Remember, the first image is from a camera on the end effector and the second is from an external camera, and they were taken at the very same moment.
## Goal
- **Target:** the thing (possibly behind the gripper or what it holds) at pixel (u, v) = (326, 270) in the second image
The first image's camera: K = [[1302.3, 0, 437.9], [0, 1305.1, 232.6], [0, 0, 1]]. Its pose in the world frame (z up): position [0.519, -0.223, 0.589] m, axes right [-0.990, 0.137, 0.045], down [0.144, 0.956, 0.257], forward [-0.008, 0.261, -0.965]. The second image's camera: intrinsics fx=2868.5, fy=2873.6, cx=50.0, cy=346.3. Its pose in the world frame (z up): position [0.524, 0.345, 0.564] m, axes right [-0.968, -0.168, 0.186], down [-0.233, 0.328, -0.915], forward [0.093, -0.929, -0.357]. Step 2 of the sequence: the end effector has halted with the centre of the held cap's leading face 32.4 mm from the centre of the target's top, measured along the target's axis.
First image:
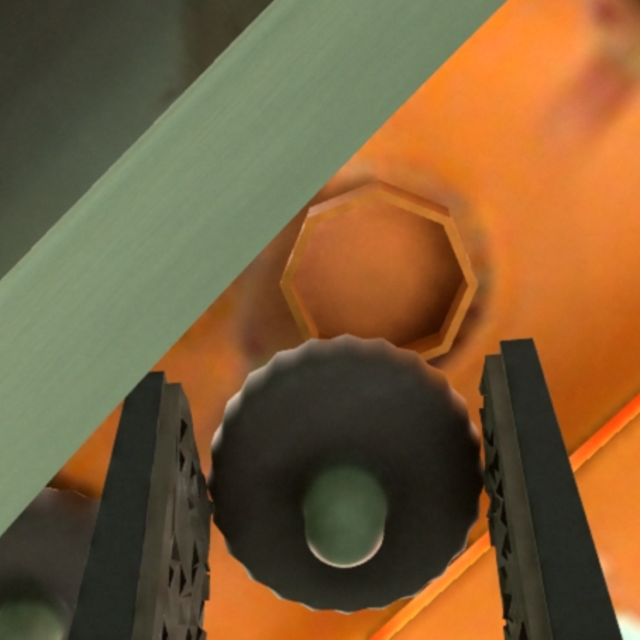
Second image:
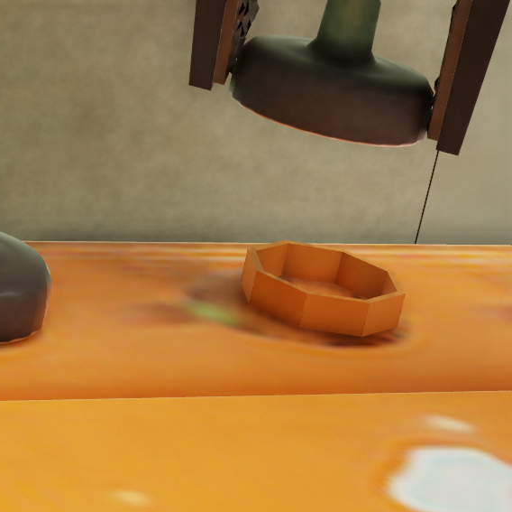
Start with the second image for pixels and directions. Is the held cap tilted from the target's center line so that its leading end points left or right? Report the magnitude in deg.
1° left
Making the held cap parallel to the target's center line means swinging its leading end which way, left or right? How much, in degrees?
1° right
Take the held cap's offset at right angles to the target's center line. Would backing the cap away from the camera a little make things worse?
No
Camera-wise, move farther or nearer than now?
Farther
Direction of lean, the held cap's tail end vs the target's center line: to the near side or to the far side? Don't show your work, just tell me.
far side
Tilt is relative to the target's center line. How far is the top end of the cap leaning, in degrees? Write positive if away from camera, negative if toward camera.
+4°
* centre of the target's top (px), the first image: (379, 285)
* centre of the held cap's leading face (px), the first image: (347, 462)
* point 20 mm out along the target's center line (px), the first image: (379, 328)
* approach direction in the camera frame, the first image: [-0.04, -0.26, 0.97]
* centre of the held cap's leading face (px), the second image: (325, 117)
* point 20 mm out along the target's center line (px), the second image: (350, 169)
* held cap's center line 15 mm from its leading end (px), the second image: (346, 35)
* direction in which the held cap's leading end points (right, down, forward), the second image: [-0.21, 0.93, 0.30]
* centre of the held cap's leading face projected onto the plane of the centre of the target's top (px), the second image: (286, 285)
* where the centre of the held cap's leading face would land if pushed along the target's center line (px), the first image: (352, 374)
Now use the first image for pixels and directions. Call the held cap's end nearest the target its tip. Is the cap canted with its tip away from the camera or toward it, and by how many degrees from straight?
Tip away from the camera, 4°
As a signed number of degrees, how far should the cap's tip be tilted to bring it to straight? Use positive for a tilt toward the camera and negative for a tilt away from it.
+4°
